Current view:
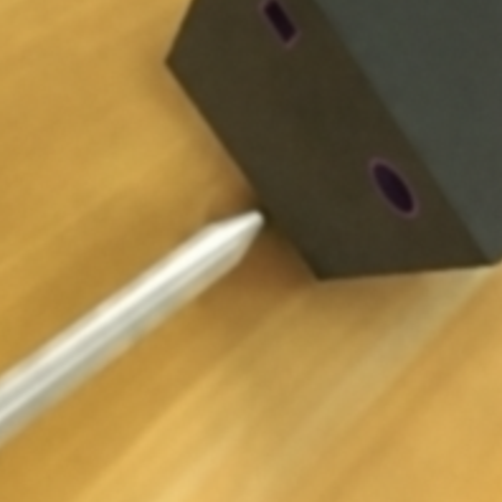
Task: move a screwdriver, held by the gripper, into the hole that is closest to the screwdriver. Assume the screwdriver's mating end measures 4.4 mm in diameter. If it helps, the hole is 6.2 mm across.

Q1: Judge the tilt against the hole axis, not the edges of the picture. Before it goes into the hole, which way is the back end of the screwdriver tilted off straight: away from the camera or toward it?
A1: The back end is tilted 9° toward the camera.
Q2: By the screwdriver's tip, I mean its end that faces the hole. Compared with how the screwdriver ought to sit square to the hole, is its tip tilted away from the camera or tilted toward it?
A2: Away from the camera
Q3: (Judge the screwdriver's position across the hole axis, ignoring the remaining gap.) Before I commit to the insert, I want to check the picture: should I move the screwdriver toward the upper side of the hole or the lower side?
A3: Move it toward the lower side in the picture.
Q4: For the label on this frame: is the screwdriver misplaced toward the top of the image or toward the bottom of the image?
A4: Top
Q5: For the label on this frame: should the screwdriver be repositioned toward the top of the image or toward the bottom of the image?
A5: Bottom
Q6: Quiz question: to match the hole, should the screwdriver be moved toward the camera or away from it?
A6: Away from it
